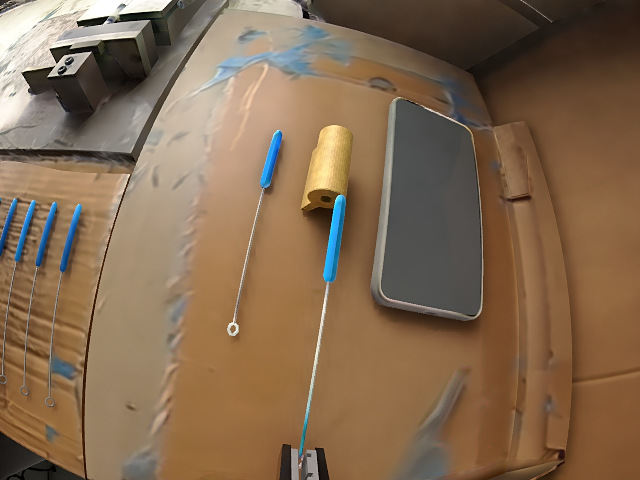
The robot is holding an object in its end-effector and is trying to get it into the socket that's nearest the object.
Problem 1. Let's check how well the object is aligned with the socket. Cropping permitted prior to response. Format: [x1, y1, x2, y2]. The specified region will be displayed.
[280, 160, 380, 260]
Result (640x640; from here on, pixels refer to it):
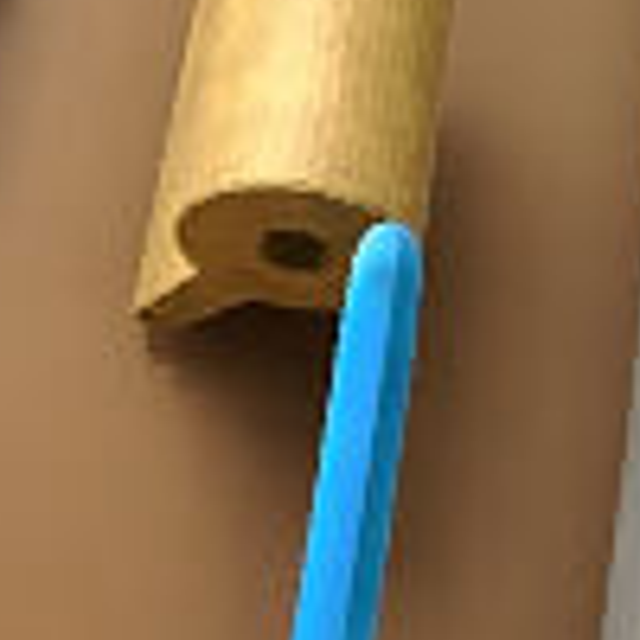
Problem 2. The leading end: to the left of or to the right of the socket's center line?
right
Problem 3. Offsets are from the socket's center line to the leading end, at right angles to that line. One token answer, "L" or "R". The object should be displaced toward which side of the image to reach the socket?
L
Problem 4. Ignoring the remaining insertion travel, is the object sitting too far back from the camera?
No.
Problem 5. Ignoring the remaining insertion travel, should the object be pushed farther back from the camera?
Yes.
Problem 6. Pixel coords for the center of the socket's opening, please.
(296, 251)
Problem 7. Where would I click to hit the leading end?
(393, 230)
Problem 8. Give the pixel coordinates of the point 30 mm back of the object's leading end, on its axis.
(341, 580)
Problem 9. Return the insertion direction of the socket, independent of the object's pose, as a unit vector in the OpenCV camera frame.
[0.15, -0.92, 0.35]
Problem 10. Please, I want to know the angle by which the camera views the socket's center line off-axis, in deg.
61°
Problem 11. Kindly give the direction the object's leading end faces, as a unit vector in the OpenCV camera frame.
[0.16, -0.91, 0.38]
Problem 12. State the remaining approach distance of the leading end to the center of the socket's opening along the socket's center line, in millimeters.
1 mm
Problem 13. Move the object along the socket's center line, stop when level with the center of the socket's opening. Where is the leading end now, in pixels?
(395, 216)
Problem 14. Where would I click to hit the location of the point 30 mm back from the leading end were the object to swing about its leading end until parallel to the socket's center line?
(342, 585)
